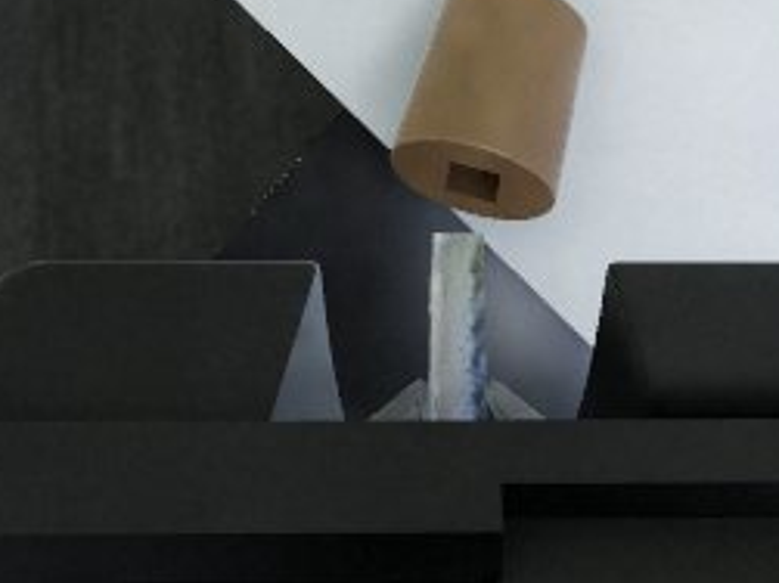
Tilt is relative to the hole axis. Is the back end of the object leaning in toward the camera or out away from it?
toward
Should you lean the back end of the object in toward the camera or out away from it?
away
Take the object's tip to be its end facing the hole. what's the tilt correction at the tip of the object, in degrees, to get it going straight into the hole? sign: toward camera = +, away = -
+6°
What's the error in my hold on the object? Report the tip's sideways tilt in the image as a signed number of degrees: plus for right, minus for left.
-15°
